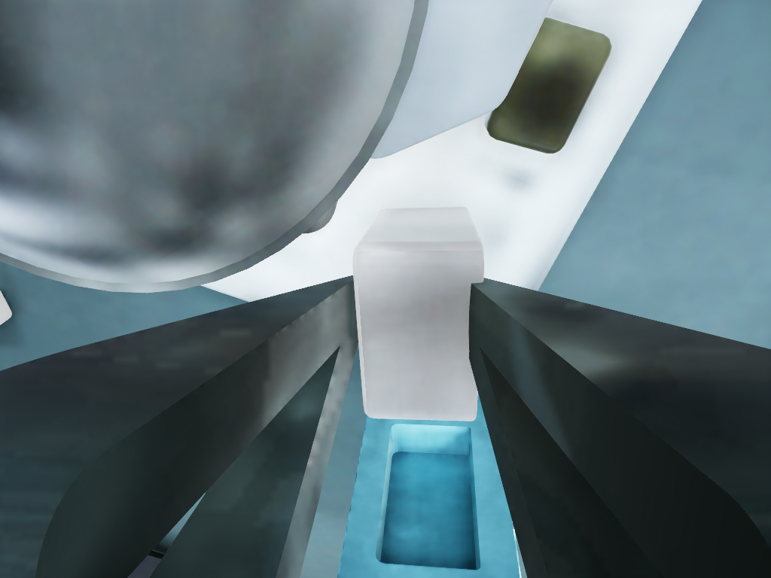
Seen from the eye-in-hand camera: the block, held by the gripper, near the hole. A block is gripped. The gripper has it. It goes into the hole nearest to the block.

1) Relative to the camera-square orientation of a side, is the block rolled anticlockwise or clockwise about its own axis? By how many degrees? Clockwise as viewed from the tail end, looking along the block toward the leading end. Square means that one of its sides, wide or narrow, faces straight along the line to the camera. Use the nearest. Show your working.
Across its leading end, its midline runs from (375, 370) to (469, 371)
Square to the camera, that would run from (374, 370) to (469, 371)
So it's rolled about 2° clockwise
Answer: 2° clockwise
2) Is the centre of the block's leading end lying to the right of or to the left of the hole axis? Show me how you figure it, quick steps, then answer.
Leading end at (421, 371), hole at (429, 485)
Gap along the axis ≈ 38.3 mm
Pushed straight in, it lands at (422, 483)
Its miss has a component of 6.6 px to the left
Scale that way ≈ 3.74 px/mm
Offset = 6.6 / 3.74 = 1.8 mm
Answer: left
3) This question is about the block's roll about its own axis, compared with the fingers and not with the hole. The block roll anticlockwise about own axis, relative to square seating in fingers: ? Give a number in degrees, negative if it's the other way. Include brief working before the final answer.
Across its leading end, its midline runs from (375, 370) to (469, 371)
Square in the fingers, that would run from (374, 370) to (469, 371)
So it's rolled about 1° clockwise
Answer: -1
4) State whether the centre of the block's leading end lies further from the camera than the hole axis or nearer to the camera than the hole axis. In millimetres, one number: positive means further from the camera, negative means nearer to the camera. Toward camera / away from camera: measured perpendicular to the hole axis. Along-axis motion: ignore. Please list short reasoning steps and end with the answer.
Leading end at (421, 371), hole at (429, 485)
Gap along the axis ≈ 38.3 mm
Pushed straight in, it lands at (422, 483)
Its miss has a component of 1.3 px further from the camera
Scale that way ≈ 3.08 px/mm
Offset = 1.3 / 3.08 = 0.4 mm
Answer: 0.4
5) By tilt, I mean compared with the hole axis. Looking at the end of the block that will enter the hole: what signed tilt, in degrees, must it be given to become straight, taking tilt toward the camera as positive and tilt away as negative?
-6°
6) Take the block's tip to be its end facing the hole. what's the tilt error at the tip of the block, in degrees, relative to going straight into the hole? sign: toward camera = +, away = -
+6°
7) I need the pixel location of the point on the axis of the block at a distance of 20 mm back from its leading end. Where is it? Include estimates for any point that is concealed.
(421, 291)
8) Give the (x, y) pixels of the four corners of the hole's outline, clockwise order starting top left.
(391, 423), (470, 426), (480, 570), (374, 562)
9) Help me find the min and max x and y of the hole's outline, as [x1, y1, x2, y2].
[374, 423, 480, 570]
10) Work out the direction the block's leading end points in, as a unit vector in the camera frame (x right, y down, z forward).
[0.04, 0.92, 0.39]
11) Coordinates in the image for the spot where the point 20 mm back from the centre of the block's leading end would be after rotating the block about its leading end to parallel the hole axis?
(421, 296)
